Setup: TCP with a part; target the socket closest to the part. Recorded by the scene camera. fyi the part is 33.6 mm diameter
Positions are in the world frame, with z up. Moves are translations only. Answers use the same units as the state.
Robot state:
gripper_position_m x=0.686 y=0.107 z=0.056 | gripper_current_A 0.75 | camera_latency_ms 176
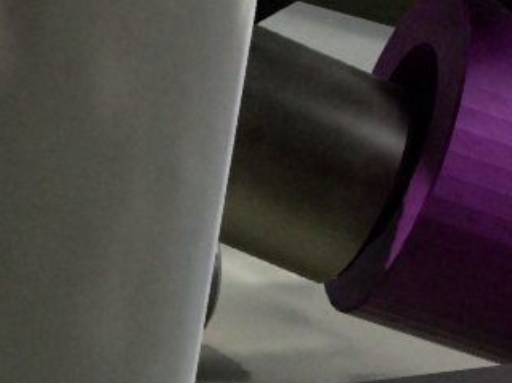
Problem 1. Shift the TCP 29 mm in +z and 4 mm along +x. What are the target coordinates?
x=0.690 y=0.107 z=0.085
